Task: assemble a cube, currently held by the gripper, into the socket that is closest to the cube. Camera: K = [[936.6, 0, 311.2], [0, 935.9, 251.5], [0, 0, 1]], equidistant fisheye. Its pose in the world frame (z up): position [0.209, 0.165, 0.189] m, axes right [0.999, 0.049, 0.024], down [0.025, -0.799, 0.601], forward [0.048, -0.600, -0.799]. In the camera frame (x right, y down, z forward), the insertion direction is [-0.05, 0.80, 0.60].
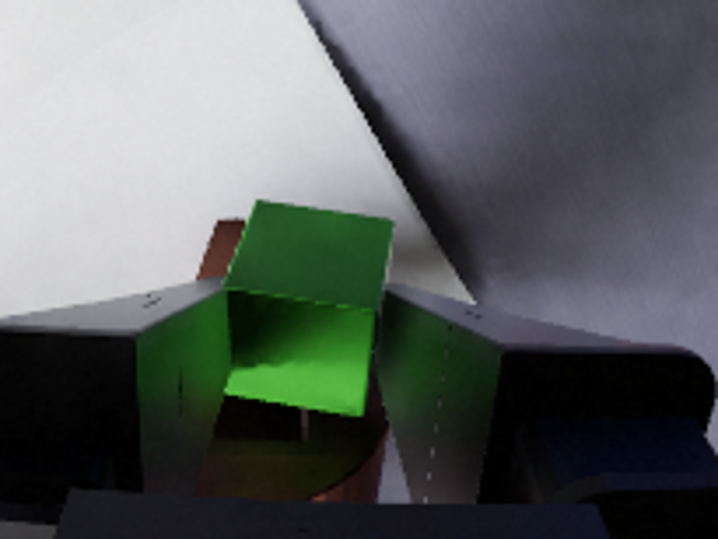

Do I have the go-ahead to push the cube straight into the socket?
Not yet. Tilt the cube's back end 2 degrees away from the camera, pivoting on its leading end. Twist it 11 degrees counterclockwise, as seen from its back end. Shift the cube 14.3 mm left and 2.7 mm toward the camera. Then slide it straight in.

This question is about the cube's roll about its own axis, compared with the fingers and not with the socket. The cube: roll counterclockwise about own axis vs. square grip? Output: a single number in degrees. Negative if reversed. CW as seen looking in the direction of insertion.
-10

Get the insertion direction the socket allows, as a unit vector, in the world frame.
[0.00, -1.00, 0.00]

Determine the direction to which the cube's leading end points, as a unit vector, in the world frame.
[0.00, -1.00, -0.04]

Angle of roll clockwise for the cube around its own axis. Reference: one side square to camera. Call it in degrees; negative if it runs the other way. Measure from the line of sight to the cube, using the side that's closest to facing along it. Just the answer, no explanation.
8

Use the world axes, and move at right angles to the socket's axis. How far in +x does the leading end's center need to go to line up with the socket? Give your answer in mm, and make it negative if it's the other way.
-14.3
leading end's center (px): (305, 357)
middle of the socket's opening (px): (232, 384)
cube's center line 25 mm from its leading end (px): (312, 258)
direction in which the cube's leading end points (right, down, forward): [-0.05, 0.77, 0.63]
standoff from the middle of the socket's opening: 5.5 mm
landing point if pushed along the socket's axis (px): (304, 377)
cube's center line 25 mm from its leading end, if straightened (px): (311, 255)
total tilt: 2 degrees
